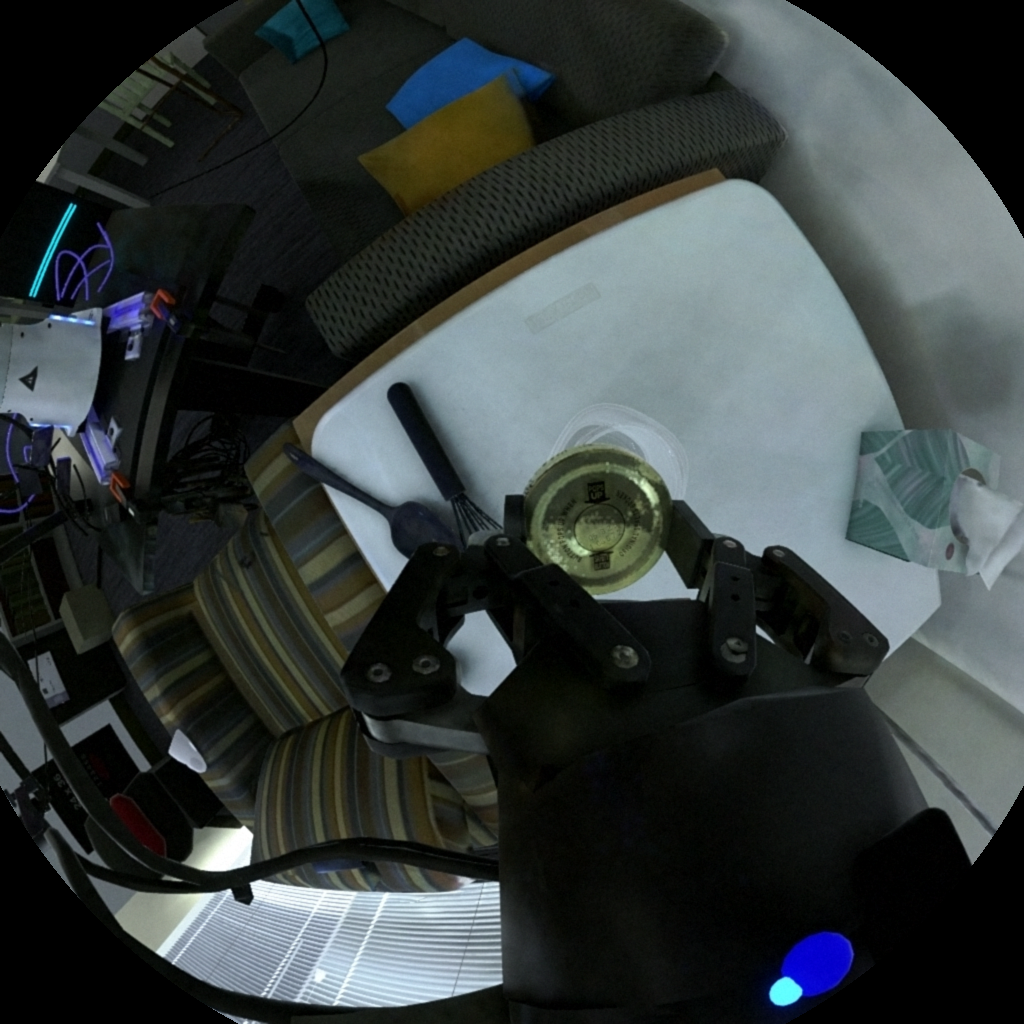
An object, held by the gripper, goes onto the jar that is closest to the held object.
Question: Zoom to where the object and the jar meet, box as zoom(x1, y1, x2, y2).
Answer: zoom(420, 380, 760, 720)
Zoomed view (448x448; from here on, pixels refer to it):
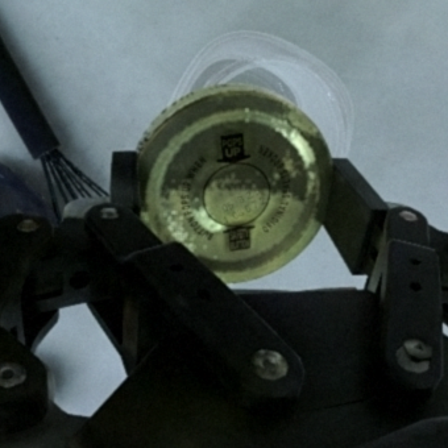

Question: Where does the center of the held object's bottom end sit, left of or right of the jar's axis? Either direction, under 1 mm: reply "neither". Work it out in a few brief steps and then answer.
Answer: Leading end at (229, 182), jar at (273, 139)
Gap along the axis ≈ 19.1 mm
Pushed straight on, it lands at (225, 173)
Its miss has a component of 46.7 px left
Scale that way ≈ 2.74 px/mm
Offset = 46.7 / 2.74 = 17.0 mm
Answer: left

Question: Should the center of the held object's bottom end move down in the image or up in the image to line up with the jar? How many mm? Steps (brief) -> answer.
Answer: Leading end at (229, 182), jar at (273, 139)
Gap along the axis ≈ 19.1 mm
Pushed straight on, it lands at (225, 173)
Its miss has a component of 35.9 px down in the image
Scale that way ≈ 2.77 px/mm
Offset = 35.9 / 2.77 = 13.0 mm
Answer: up, 13.0 mm

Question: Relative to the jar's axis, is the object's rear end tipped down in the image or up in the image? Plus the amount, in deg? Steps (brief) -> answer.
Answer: Leading end at (229, 182)
10 mm back along its center line: (235, 194)
If it were straight, that would be at (231, 187)
The difference has a component of 7.4 px down in the image
At about 3.21 px/mm, that's 7.4 / 3.21 = 2.3 mm
Its rear end leans asin(2.3 / 10) = 13° that way, so its leading end points up in the image
Answer: down, 13°

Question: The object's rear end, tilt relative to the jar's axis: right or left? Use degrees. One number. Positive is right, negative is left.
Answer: 8

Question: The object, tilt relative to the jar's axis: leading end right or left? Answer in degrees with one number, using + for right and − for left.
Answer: -8

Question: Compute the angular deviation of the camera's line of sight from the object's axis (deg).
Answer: 26°

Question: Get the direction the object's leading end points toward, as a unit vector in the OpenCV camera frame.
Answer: [-0.01, -0.37, 0.93]
